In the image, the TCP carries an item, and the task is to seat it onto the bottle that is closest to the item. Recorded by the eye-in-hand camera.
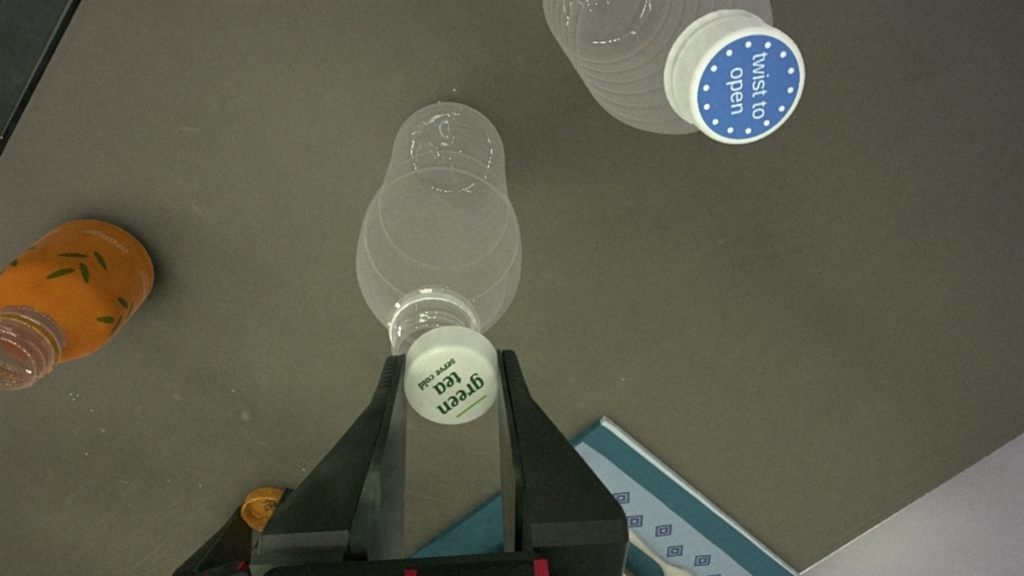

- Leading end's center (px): (452, 365)
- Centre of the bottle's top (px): (431, 356)
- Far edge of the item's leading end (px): (449, 404)
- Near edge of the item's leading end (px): (455, 325)
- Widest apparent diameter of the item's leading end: 93 px
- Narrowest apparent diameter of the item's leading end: 78 px
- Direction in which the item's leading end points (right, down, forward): [-0.07, -0.43, 0.90]
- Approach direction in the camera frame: [-0.06, -0.51, 0.86]
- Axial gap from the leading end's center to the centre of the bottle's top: 1.3 mm
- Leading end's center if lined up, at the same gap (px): (431, 358)
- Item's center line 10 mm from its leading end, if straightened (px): (451, 385)
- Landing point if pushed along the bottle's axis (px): (452, 363)
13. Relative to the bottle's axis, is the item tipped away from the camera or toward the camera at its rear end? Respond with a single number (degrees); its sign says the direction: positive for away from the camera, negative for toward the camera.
-5
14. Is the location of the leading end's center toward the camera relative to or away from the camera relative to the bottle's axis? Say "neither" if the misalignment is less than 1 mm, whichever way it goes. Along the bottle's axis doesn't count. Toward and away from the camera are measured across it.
Away
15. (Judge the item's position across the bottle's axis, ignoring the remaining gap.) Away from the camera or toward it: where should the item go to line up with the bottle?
Toward it
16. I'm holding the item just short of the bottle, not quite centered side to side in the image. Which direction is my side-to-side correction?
Leftward.
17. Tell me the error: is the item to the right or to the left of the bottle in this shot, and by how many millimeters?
To the right, 6.9 millimeters
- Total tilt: 5 degrees
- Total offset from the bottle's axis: 7.3 mm
